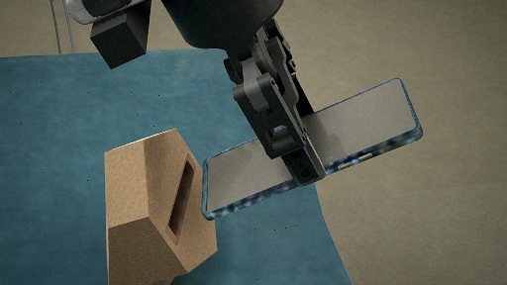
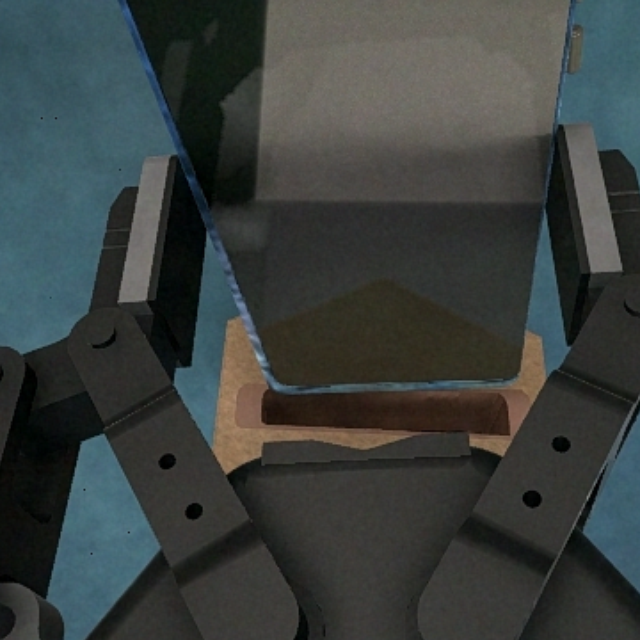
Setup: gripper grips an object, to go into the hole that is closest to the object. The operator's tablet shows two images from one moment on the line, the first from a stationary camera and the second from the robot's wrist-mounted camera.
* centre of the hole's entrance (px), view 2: (386, 408)
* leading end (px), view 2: (392, 379)
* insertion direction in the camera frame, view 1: [-0.89, 0.28, 0.35]
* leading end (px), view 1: (203, 190)
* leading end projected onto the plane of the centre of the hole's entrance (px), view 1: (182, 197)
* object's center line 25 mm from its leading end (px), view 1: (233, 178)

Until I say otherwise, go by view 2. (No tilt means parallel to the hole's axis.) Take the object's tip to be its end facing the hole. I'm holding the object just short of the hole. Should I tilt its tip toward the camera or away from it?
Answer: Toward the camera.
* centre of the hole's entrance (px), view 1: (182, 197)
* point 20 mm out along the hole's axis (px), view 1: (205, 190)
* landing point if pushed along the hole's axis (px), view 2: (385, 410)
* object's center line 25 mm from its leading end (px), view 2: (386, 332)

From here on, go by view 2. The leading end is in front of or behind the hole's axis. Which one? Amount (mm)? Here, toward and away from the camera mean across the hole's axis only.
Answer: 1 mm in front
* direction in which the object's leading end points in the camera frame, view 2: [0.10, 0.52, 0.85]
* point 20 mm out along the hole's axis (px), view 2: (392, 376)
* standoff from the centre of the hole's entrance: 19 mm

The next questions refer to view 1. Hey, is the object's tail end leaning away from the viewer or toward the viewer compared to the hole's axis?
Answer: away

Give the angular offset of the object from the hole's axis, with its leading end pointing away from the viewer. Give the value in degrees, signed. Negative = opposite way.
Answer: -7.4
